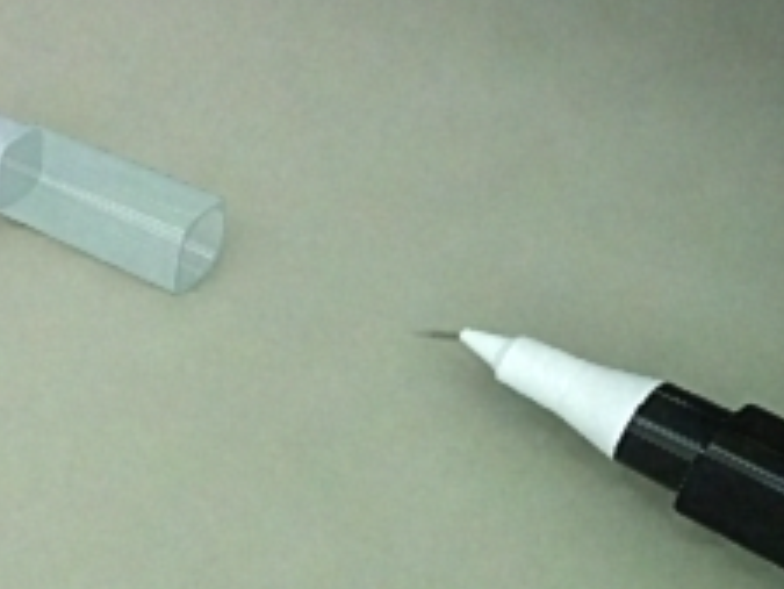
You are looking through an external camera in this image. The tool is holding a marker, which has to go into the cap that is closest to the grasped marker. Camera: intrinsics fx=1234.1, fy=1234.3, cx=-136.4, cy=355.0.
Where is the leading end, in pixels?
(460, 332)

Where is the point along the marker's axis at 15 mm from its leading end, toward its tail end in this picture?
(612, 408)

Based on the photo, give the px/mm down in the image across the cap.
9.0

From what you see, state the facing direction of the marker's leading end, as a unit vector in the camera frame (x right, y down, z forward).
[-0.62, -0.47, 0.63]

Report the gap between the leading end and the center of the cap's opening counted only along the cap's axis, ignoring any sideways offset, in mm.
29.2

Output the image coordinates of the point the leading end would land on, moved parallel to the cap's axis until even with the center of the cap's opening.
(200, 223)

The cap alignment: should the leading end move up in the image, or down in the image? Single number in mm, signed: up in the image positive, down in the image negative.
-2.3

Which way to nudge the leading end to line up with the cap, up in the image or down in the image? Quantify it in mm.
2.3 mm down

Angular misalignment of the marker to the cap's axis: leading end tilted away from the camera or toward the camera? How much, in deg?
7° away

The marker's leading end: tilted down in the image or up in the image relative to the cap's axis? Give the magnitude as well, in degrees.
4° up
